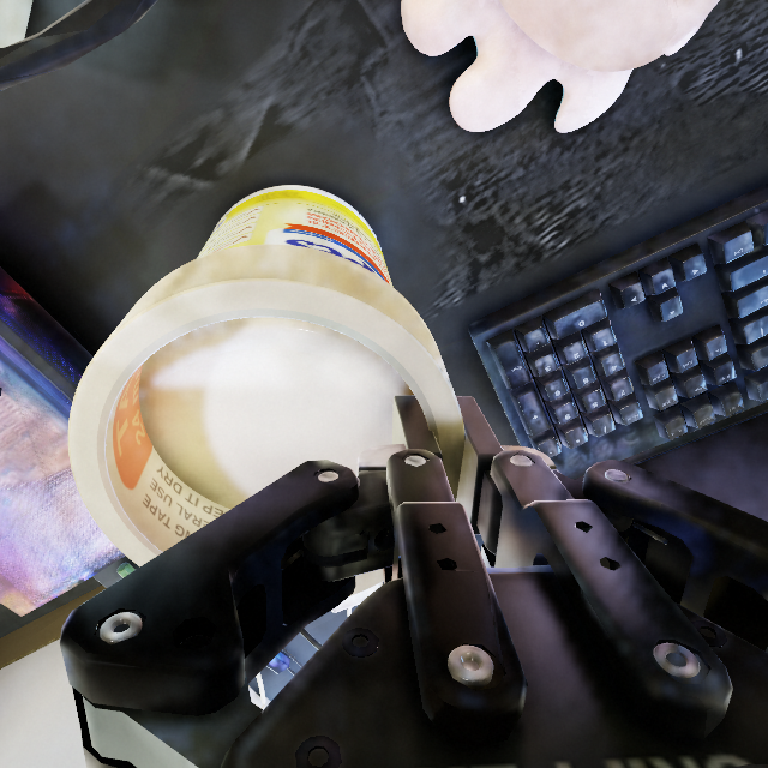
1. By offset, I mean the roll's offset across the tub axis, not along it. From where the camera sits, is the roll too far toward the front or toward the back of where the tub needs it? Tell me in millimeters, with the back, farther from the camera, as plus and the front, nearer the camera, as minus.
-27.2 mm
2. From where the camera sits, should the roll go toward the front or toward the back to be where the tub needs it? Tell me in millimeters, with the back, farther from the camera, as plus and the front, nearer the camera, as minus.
+27.2 mm
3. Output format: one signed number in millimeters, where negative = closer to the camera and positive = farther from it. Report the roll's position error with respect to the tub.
-27.2
